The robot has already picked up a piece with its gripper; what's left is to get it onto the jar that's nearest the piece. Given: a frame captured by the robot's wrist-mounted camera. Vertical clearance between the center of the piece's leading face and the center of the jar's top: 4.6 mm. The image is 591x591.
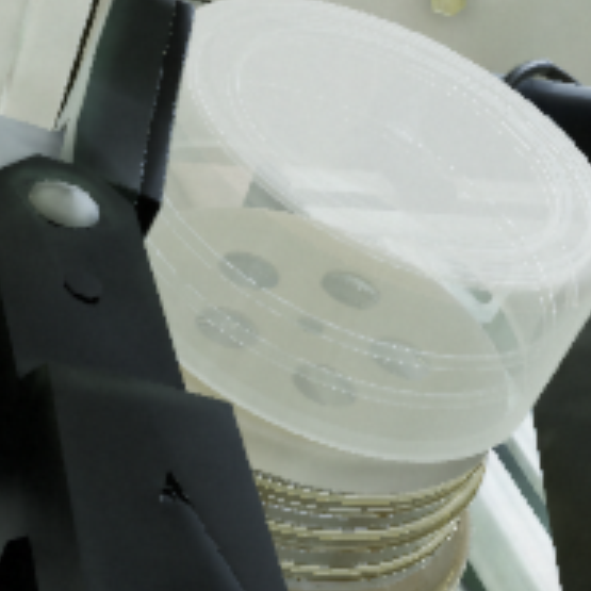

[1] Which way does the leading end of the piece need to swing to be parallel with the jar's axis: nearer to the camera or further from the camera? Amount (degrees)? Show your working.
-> Leading end at [316, 288]
10 mm back along its center line: [362, 203]
If it were straight, that would be at [350, 198]
The difference has a component of 0.4 px nearer to the camera
At about 5.34 px/mm, that's 0.4 / 5.34 = 0.1 mm
Its upper end leans asin(0.1 / 10) = 1° that way, so its leading end points further from the camera
So: 1 deg nearer

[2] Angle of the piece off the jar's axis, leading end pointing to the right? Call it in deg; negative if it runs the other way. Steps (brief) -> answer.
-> Leading end at [316, 288]
10 mm back along its center line: [362, 203]
If it were straight, that would be at [350, 198]
The difference has a component of 12.5 px to the right
At about 11.31 px/mm, that's 12.5 / 11.31 = 1.1 mm
Its upper end leans asin(1.1 / 10) = 6° that way, so its leading end points to the left
So: -6

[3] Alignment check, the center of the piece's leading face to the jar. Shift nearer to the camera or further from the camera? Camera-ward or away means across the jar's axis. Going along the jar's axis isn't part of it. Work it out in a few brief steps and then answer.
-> Leading end at [316, 288], jar at [311, 322]
Gap along the axis ≈ 4.6 mm
Pushed straight on, it lands at [301, 328]
Its miss has a component of 9.2 px nearer to the camera
Scale that way ≈ 5.79 px/mm
Offset = 9.2 / 5.79 = 1.6 mm
So: further
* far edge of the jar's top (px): [348, 225]
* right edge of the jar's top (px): [512, 401]
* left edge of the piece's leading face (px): [101, 180]
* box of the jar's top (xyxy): [108, 201, 510, 466]
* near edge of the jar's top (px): [266, 441]
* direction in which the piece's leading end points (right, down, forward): [-0.38, 0.79, 0.48]
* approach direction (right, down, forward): [-0.28, 0.84, 0.46]
